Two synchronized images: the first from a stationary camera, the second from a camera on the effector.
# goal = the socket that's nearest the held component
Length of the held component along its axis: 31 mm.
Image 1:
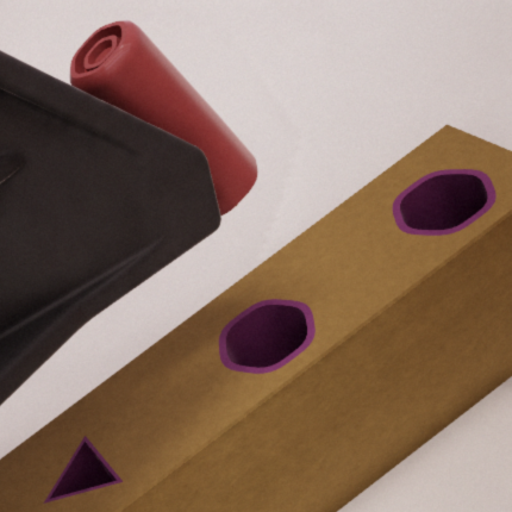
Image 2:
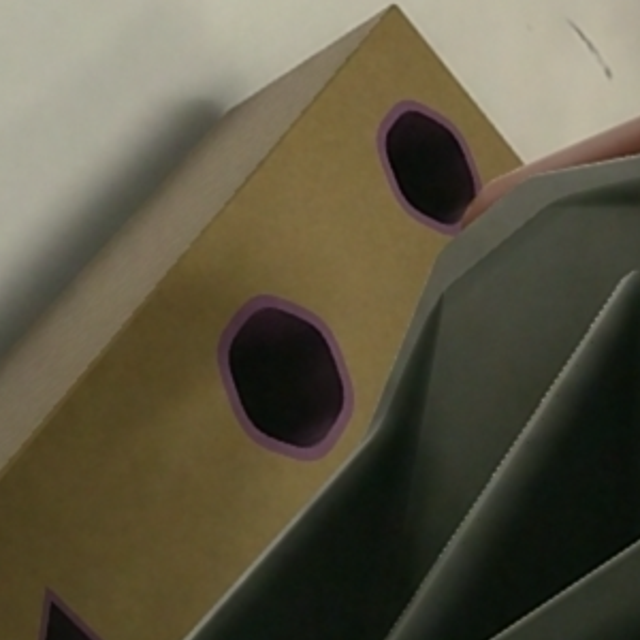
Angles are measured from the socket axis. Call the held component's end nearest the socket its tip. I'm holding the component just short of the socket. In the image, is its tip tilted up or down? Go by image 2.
Up
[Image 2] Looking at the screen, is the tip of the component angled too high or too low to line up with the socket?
Too high
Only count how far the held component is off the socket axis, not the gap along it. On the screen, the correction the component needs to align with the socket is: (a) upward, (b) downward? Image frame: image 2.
(b) downward
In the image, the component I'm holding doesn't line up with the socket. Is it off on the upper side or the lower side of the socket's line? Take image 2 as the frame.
upper
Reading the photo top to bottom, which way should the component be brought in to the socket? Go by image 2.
Toward the bottom
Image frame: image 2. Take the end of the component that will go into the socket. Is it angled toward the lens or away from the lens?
Away from the lens
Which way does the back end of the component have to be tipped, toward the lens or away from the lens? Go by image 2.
Away from the lens
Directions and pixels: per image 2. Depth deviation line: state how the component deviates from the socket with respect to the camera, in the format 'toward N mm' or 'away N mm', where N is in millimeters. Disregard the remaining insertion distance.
away 3.9 mm
